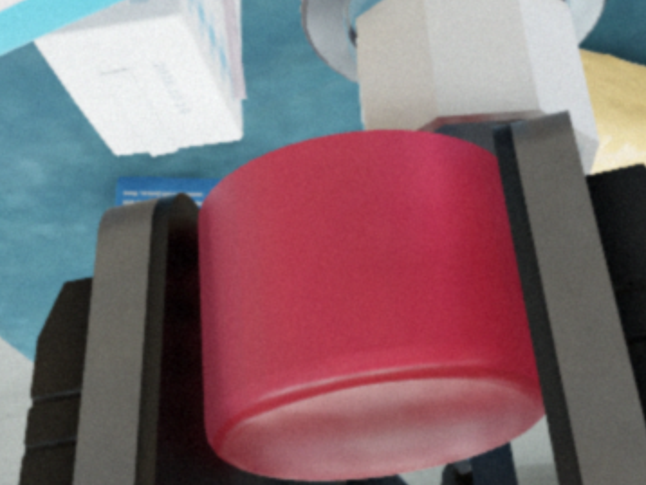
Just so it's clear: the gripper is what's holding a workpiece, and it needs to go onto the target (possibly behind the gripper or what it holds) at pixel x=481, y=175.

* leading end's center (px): [358, 213]
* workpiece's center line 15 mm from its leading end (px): [377, 367]
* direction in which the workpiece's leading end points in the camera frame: [-0.13, -0.83, 0.55]
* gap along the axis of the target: 5.3 mm
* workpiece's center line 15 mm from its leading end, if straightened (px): [370, 367]
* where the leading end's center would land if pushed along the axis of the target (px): [354, 164]
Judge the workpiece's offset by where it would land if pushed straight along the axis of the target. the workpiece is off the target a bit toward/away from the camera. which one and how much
toward, 4.9 mm
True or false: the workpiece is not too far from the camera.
True
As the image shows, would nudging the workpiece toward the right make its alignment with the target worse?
No
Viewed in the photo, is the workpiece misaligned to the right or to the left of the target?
Left
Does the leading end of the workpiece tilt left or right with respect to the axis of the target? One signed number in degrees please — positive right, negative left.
-2
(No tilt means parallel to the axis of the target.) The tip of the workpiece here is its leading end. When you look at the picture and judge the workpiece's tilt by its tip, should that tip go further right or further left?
The tip should go further right.
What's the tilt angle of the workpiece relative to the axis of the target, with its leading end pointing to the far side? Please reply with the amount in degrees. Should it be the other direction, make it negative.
-1
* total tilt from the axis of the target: 3 deg
